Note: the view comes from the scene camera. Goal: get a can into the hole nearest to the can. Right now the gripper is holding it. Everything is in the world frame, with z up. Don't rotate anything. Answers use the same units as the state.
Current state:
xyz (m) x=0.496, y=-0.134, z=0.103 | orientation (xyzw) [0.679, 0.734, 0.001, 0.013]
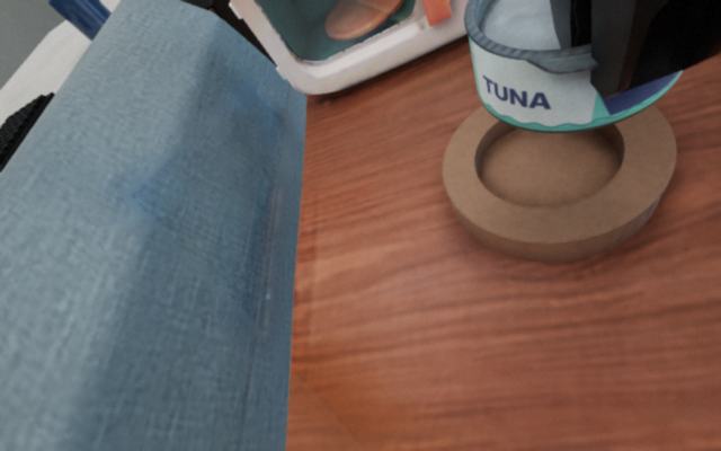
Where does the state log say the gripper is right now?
x=0.496, y=-0.134, z=0.103
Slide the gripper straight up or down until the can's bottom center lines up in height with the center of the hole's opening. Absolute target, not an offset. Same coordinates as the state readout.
x=0.496, y=-0.134, z=0.046
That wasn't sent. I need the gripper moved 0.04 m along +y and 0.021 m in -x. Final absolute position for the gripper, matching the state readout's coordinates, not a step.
x=0.475, y=-0.094, z=0.103
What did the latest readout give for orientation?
[0.679, 0.734, 0.001, 0.013]
